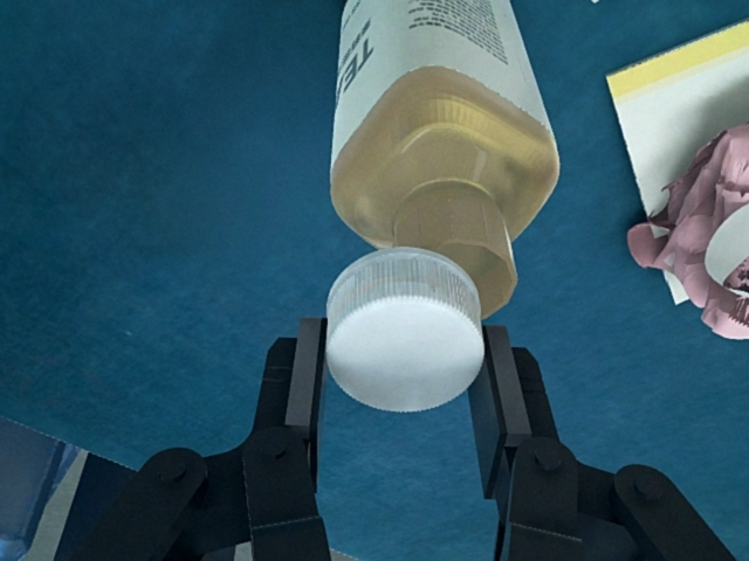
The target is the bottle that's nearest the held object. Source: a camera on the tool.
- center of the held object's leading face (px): (402, 309)
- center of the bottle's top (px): (454, 284)
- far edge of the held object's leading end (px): (408, 365)
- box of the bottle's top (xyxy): [393, 238, 517, 325]
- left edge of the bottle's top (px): (393, 289)
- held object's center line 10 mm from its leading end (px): (404, 335)
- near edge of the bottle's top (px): (453, 238)
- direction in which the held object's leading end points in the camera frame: [0.01, -0.59, 0.80]
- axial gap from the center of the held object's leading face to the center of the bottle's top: 9.5 mm
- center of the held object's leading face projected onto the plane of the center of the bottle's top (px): (401, 282)
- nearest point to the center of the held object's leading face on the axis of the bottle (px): (457, 311)
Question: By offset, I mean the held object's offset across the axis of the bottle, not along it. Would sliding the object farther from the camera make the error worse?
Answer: No
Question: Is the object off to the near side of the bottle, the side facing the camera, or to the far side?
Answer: near
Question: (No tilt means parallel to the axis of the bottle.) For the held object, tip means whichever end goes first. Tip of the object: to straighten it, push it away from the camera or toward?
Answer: Toward
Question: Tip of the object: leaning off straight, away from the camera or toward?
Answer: Away
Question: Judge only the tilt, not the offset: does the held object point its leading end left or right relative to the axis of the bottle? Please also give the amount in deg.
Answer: 1° left
